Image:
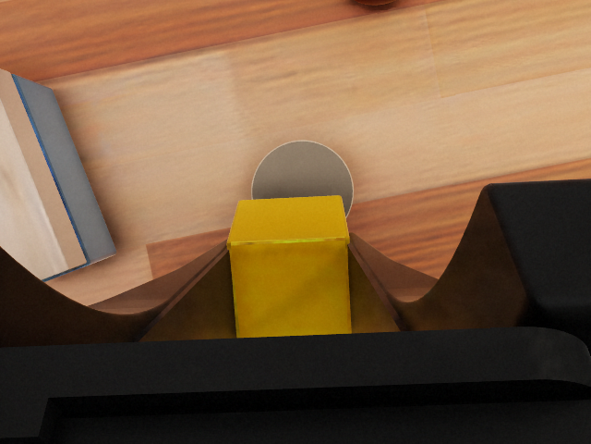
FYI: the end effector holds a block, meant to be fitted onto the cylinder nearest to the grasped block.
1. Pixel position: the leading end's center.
(292, 246)

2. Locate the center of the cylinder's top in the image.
(302, 191)

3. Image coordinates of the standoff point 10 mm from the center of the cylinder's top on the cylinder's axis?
(302, 192)

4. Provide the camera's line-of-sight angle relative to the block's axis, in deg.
24 degrees

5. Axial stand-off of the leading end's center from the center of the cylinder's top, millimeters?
Can't tell exactly from nearly end-on: about 0 to 14 mm. A look from the side would settle it.

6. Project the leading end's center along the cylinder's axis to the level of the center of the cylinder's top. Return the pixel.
(292, 243)

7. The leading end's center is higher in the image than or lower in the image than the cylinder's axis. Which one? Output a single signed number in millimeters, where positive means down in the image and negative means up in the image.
15.2

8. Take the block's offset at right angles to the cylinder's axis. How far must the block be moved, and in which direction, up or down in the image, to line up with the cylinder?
15.2 mm up

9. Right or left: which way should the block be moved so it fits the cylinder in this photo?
right

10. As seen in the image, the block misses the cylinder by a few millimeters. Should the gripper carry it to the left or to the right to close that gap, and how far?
To the right, 2.8 mm

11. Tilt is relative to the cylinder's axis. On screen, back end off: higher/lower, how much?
Lower, 18°

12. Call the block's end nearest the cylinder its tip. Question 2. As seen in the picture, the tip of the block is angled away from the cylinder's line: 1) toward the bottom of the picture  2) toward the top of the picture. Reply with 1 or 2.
2
